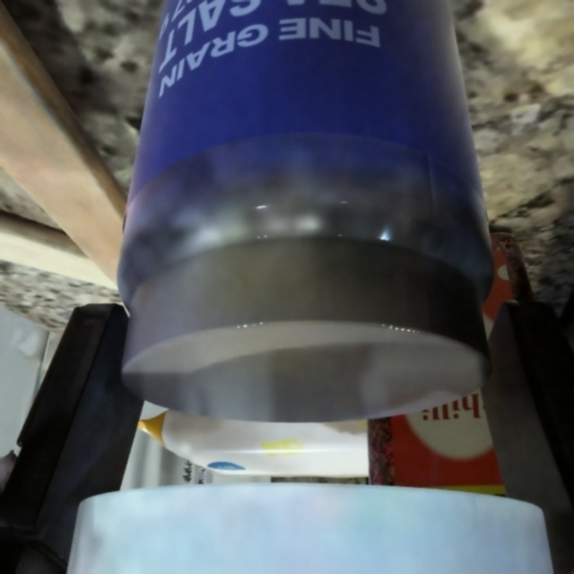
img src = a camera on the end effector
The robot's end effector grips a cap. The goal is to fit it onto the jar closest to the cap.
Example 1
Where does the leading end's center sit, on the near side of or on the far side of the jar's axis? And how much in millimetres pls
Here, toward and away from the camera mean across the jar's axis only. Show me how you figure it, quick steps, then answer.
Leading end at [306, 512], jar at [304, 391]
Gap along the axis ≈ 18.1 mm
Pushed straight on, it lands at [304, 395]
Its miss has a component of 4.3 px to the far side
Scale that way ≈ 1.48 px/mm
Offset = 4.3 / 1.48 = 2.9 mm
Answer: far side, 2.9 mm

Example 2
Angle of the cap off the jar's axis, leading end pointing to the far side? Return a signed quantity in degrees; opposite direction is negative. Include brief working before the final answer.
If it were straight, the cap would be seen about 88° from end-on
It's seen about 85° from end-on
Its rear end leans 88 - 85 = 3° to the near side, so its leading end points to the far side
Answer: 3

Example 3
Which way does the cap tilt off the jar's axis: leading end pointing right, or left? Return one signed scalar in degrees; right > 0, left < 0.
1

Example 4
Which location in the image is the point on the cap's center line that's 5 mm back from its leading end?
[306, 549]

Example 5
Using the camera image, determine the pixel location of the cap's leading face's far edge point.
[306, 526]

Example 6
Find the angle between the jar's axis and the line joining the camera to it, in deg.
76°

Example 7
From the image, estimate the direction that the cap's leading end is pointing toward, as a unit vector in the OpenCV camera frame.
[0.02, -0.87, 0.49]

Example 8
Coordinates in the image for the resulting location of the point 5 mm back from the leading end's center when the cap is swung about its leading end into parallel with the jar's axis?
[307, 549]
